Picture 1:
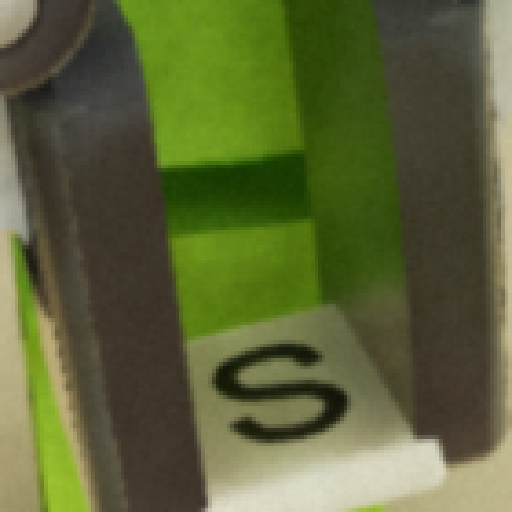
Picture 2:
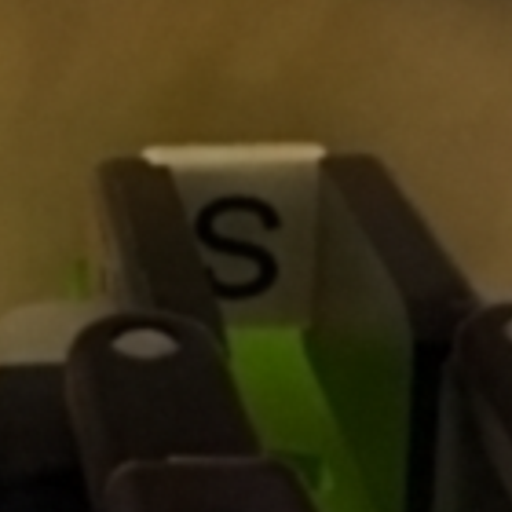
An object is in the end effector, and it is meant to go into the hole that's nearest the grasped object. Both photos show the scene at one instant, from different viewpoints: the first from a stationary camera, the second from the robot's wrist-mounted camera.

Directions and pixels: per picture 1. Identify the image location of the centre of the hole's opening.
(204, 198)

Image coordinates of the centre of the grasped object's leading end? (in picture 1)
(247, 346)

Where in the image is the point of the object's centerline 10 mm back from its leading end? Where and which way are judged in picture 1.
(284, 421)

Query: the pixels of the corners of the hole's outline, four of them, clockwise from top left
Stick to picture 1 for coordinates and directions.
(75, 177), (328, 147), (329, 217), (81, 248)

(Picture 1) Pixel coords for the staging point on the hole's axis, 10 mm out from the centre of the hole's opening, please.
(226, 260)

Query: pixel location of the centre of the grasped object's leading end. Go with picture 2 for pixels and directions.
(228, 322)

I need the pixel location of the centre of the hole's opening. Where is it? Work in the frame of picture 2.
(227, 463)

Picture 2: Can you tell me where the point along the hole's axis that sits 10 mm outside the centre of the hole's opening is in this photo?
(240, 376)

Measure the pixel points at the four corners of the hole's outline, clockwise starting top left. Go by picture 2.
(124, 434), (325, 455), (335, 493), (126, 471)

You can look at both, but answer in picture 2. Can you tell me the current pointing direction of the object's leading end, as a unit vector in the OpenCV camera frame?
[0.01, 0.95, 0.31]

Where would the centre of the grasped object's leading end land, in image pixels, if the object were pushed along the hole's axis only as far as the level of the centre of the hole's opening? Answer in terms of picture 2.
(213, 428)

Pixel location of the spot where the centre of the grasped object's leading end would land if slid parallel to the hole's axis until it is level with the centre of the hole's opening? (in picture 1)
(219, 263)

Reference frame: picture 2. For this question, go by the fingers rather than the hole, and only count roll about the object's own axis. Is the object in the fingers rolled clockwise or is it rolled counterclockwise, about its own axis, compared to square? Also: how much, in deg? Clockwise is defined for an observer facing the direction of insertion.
1° counterclockwise

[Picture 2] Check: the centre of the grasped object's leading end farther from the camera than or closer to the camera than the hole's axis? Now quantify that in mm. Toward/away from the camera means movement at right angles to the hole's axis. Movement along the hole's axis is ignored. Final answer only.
6 mm farther

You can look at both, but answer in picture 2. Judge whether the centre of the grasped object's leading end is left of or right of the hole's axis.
left

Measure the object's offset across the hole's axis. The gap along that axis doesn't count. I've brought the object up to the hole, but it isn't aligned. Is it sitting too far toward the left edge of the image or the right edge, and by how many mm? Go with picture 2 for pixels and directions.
The left edge, 2 mm

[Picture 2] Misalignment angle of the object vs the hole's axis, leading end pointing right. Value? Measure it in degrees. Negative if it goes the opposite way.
5

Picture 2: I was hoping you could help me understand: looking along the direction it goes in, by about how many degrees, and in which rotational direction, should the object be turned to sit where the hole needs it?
6° clockwise

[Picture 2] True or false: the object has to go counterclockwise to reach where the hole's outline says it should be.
False.
